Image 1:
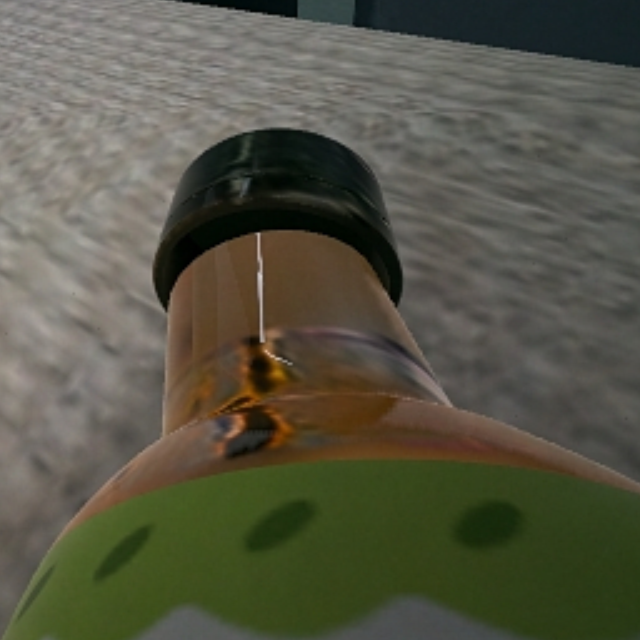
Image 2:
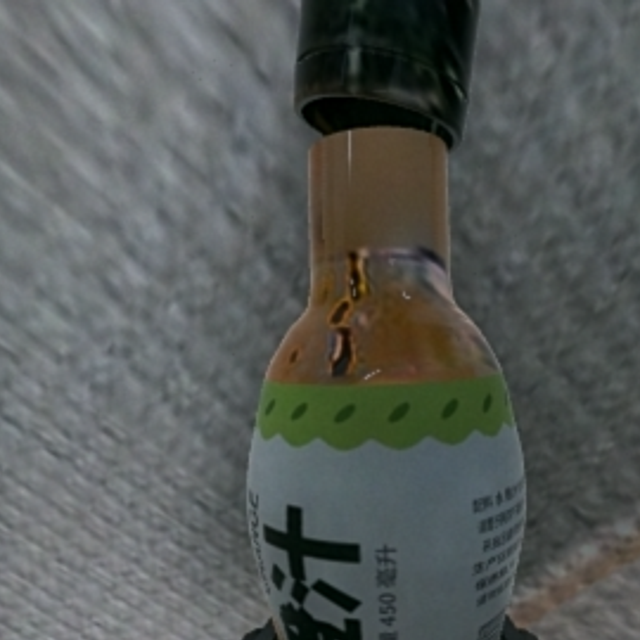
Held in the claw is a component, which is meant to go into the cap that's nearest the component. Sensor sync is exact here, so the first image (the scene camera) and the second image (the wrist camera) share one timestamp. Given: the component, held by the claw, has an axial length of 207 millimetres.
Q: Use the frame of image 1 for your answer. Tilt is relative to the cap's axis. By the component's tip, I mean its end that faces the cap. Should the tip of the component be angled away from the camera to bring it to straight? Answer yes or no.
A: no
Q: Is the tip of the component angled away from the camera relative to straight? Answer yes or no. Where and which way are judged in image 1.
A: yes
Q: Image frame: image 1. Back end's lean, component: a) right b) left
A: a
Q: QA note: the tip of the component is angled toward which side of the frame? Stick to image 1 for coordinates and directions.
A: Left
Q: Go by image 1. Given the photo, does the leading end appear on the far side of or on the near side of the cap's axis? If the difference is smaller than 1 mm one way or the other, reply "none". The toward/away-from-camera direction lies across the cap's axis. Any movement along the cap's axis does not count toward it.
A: none
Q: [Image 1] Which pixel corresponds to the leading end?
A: (269, 307)
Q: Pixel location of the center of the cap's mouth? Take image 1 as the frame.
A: (268, 290)
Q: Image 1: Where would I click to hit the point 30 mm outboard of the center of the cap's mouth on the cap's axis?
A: (261, 500)
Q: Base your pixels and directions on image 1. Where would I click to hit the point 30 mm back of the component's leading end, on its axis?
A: (322, 534)
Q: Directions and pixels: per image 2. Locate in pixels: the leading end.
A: (377, 153)
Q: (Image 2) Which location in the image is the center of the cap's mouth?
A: (378, 130)
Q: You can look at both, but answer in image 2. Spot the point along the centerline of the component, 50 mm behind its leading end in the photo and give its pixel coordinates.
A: (384, 425)
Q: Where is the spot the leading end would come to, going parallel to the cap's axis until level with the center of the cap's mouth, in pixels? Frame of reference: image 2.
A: (379, 130)
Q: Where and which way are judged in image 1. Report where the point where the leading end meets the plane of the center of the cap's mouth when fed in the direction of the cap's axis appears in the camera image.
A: (270, 289)
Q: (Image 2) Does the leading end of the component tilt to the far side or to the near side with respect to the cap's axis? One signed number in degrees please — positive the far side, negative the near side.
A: +2
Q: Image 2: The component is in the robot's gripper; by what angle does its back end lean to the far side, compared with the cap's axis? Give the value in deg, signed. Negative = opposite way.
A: -2
